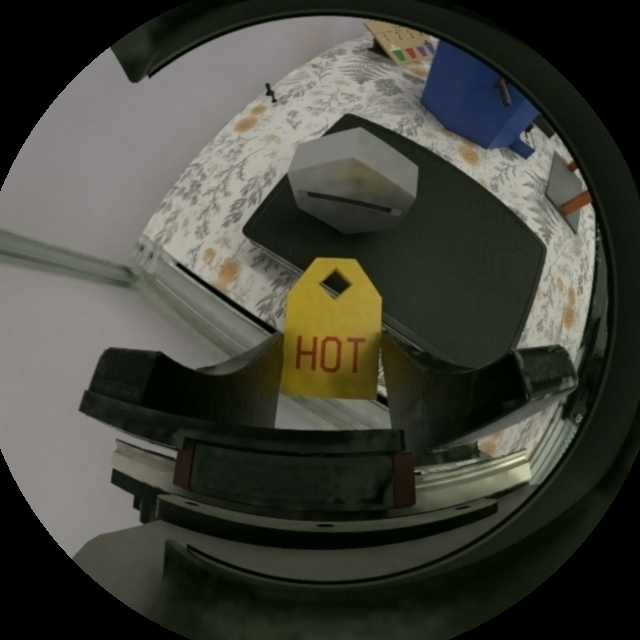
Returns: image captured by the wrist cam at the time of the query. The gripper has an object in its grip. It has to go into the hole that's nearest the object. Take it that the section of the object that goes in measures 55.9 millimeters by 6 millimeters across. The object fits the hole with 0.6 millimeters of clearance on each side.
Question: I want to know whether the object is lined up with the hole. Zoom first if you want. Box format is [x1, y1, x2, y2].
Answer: [170, 100, 530, 460]
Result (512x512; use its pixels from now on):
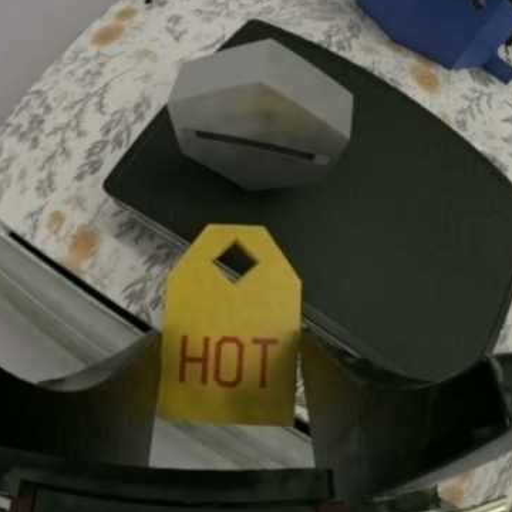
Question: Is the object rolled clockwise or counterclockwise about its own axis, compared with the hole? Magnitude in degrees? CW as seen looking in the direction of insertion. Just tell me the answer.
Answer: Counterclockwise, 2°
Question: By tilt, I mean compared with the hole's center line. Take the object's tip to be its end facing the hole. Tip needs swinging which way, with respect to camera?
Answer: Toward the camera.
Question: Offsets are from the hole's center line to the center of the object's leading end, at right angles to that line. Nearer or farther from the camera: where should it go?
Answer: nearer
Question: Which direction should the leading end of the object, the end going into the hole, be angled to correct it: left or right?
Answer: right
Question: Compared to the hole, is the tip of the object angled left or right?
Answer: Left.
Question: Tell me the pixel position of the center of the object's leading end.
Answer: [236, 227]
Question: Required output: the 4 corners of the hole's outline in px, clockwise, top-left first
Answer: [193, 130], [316, 154], [313, 161], [195, 137]
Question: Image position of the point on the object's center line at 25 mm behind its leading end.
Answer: [233, 277]
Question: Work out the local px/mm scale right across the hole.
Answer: 2.2
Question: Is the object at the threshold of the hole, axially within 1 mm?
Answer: No
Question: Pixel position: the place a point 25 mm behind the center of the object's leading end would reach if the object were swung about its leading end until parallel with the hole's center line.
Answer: [224, 276]
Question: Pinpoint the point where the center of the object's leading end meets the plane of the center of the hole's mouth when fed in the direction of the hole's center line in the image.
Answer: [251, 162]
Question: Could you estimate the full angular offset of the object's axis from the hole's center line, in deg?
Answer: 11°
